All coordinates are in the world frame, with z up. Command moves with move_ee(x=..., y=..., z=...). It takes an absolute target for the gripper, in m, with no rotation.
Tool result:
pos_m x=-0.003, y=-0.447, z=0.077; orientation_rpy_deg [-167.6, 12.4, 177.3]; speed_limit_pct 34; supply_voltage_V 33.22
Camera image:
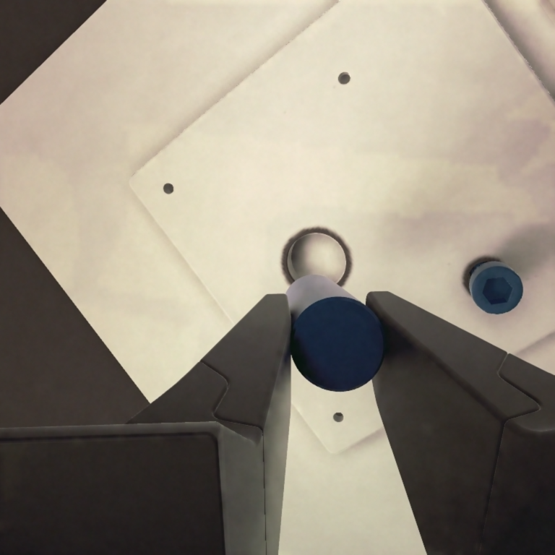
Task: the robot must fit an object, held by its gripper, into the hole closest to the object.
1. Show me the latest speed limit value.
34%
